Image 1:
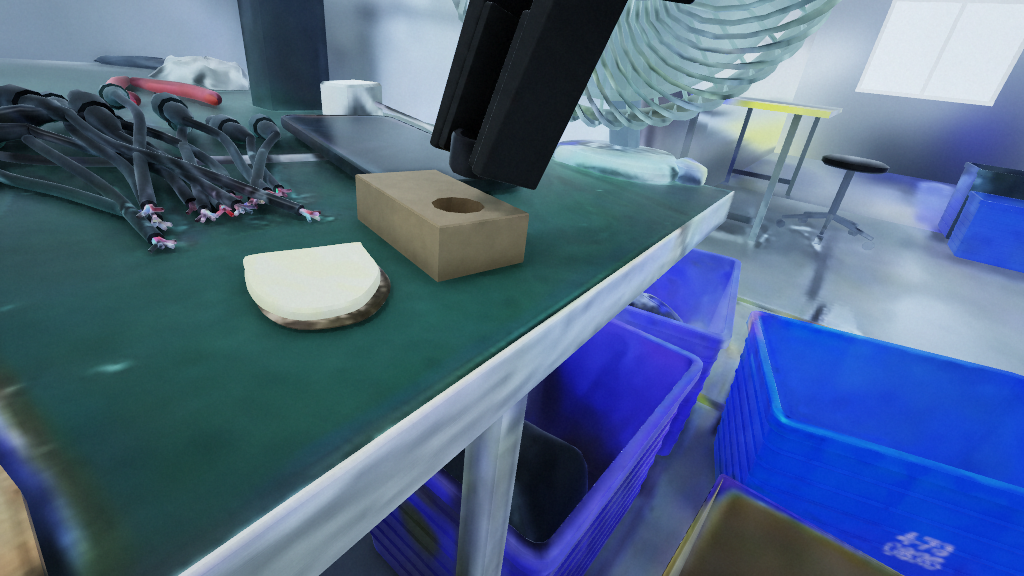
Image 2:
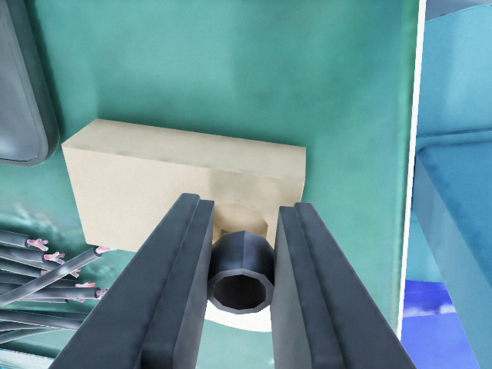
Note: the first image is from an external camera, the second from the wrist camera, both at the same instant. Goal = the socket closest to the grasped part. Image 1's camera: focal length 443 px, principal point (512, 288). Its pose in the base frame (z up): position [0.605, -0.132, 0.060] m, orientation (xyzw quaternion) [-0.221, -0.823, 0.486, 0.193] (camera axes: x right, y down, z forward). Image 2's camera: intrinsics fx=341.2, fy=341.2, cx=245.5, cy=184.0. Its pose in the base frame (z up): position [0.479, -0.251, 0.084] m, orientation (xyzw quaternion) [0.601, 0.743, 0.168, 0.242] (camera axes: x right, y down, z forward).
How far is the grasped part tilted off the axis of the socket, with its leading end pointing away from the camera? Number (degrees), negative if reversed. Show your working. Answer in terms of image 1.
If it were straight, the grasped part would be seen about 77° from end-on
It's seen about 71° from end-on
Its tail end leans 77 - 71 = 6° closer to the camera, so its leading end points farther from the camera
=> 6
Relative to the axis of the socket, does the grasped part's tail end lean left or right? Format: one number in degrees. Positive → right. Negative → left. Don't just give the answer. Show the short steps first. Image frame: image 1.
Leading end at (473, 170)
10 mm back along its center line: (478, 138)
If it were straight, that would be at (475, 136)
The difference has a component of 2.2 px right
At about 3.4 px/mm, that's 2.2 / 3.4 = 0.6 mm
Its tail end leans asin(0.6 / 10) = 3° that way, so its leading end points left
=> 3
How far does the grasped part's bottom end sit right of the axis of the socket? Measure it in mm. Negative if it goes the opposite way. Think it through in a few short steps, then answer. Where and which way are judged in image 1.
Leading end at (473, 170), socket at (458, 204)
Gap along the axis ≈ 11.5 mm
Pushed straight in, it lands at (471, 207)
Its miss has a component of 13.2 px right
Scale that way ≈ 3.15 px/mm
Offset = 13.2 / 3.15 = 4.2 mm
=> 4.2
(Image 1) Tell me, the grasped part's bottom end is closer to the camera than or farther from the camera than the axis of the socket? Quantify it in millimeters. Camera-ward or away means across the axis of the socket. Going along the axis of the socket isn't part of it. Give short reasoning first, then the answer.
Image 1: leading end at (473, 170), socket at (458, 204)
Image 2: leading end at (242, 254), socket at (235, 227)
Let g be the gap along the axis, d the offset away from image 1's camera, and s the offset to the right in image 1
s ≈ 4.2 mm
In image 1 it looks 10.6 mm out along the axis: 0.96 g + 0.29 d = 10.6
In image 2 it looks 3.0 mm across the axis (right is positive): -0.9 d + 0.43 s = 3.0
Solving: g = 11.4 mm, d = -1.3 mm
=> 1.3 mm closer
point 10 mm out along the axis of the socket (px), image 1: (459, 173)
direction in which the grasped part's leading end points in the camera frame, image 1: [-0.17, 0.82, 0.54]
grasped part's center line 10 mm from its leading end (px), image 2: (240, 289)
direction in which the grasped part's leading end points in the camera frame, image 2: [0.03, -0.56, 0.83]
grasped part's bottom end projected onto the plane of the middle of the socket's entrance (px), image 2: (249, 222)
